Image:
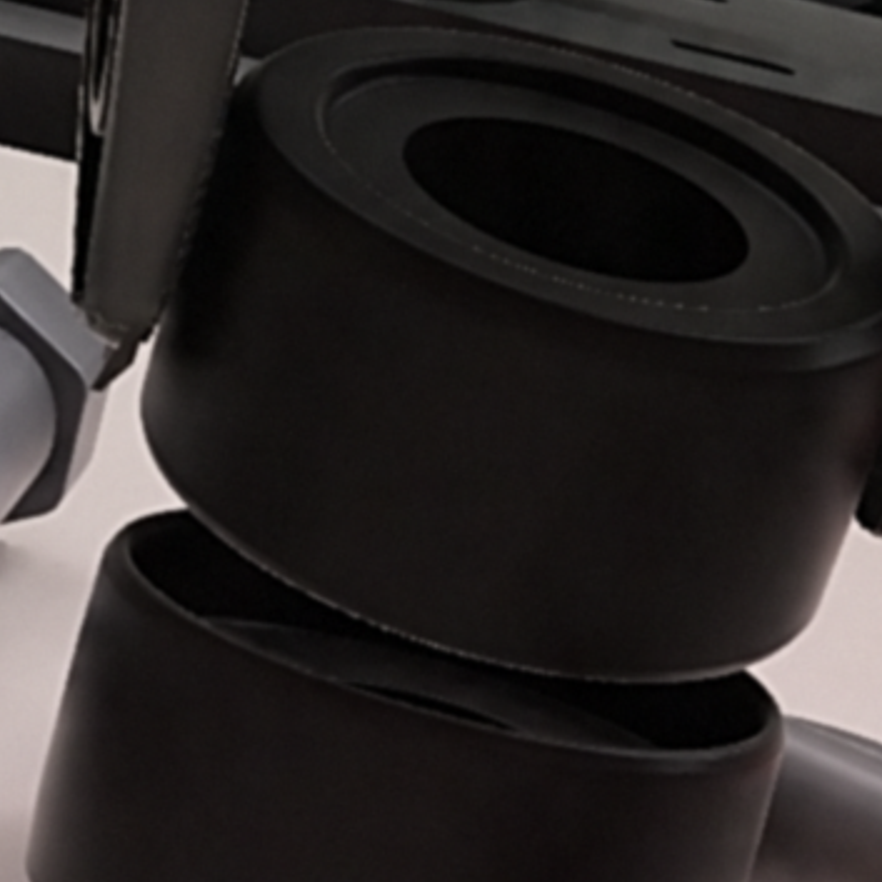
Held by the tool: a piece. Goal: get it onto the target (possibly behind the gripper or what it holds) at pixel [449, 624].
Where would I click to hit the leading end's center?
(477, 504)
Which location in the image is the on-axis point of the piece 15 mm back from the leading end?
(545, 295)
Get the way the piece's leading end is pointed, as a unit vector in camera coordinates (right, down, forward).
[-0.28, 0.88, 0.38]
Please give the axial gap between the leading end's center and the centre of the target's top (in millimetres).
8.0 mm
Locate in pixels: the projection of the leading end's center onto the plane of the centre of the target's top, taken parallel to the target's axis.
(444, 624)
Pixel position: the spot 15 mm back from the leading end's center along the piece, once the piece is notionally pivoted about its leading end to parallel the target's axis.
(540, 280)
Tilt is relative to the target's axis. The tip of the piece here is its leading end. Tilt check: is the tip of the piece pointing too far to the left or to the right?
left
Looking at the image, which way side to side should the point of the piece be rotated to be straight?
Right
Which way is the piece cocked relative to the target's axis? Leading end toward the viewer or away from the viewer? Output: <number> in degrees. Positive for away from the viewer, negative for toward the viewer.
11
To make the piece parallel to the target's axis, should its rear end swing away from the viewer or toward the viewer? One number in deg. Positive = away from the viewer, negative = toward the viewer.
11
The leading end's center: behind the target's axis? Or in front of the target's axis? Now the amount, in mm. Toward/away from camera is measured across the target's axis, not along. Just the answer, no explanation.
in front, 0.1 mm
